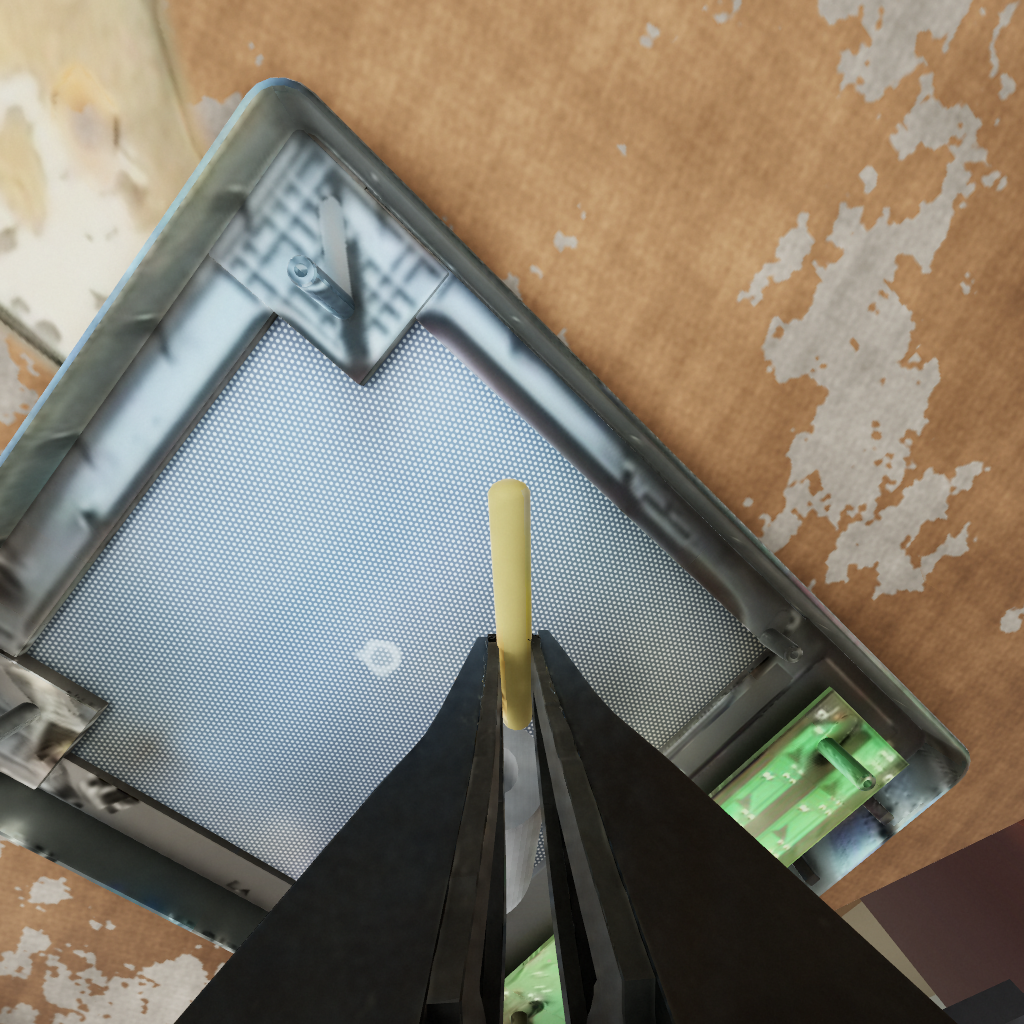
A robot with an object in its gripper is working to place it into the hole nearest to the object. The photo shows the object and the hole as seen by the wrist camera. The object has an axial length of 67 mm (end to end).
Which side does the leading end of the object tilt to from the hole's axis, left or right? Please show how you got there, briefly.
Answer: Leading end at (517, 720)
50 mm back along its center line: (511, 560)
If it were straight, that would be at (534, 558)
The difference has a component of 22.6 px left
At about 4.88 px/mm, that's 22.6 / 4.88 = 4.6 mm
Its back end leans asin(4.6 / 50) = 5° that way, so its leading end points right
Answer: right

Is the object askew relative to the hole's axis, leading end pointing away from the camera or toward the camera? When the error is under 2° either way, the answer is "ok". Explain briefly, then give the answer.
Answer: Leading end at (517, 720)
50 mm back along its center line: (511, 560)
If it were straight, that would be at (534, 558)
The difference has a component of 3.3 px toward the camera
At about 2.63 px/mm, that's 3.3 / 2.63 = 1.3 mm
Its back end leans asin(1.3 / 50) = 1° that way, so its leading end points away from the camera
Answer: ok

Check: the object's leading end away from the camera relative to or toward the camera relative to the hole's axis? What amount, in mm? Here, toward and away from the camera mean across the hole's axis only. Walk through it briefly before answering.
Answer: Leading end at (517, 720), hole at (495, 768)
Gap along the axis ≈ 15.7 mm
Pushed straight in, it lands at (513, 757)
Its miss has a component of 13.1 px away from the camera
Scale that way ≈ 3.72 px/mm
Offset = 13.1 / 3.72 = 3.5 mm
Answer: away, 3.5 mm

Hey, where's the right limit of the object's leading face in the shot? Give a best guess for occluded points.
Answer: (531, 721)

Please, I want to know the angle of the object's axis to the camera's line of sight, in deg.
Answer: 35°

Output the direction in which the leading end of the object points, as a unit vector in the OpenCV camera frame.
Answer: [0.03, 0.90, 0.44]

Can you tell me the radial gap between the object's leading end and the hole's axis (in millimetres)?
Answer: 5.9 mm
